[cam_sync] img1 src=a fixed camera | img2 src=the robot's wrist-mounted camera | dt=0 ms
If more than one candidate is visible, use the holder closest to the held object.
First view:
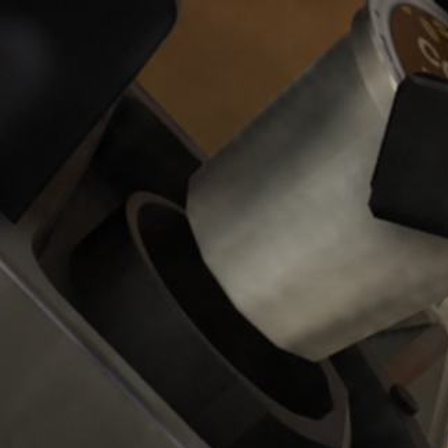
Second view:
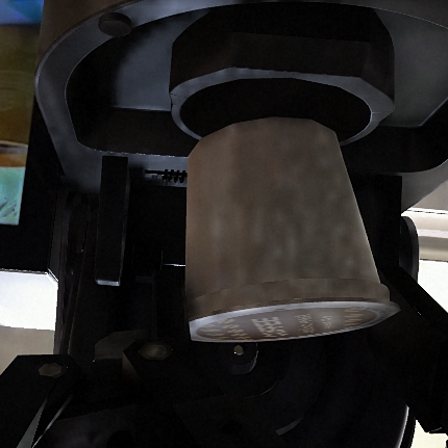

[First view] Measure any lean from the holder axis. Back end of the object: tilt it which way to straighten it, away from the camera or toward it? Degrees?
Away from the camera, 7°
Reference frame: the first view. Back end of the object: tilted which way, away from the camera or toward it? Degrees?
Toward the camera, 7°
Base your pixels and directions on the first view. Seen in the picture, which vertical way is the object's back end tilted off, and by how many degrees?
Down, 5°
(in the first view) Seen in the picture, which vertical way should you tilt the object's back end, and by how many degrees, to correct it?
Up, 5°
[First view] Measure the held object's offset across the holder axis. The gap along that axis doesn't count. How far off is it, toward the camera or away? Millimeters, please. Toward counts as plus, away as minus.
-2 mm
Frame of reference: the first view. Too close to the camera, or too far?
Too far.
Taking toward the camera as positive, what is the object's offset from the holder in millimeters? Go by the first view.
-2 mm
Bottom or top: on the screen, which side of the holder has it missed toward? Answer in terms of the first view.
top
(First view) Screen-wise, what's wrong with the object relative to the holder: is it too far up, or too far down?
It's too far up on the screen.
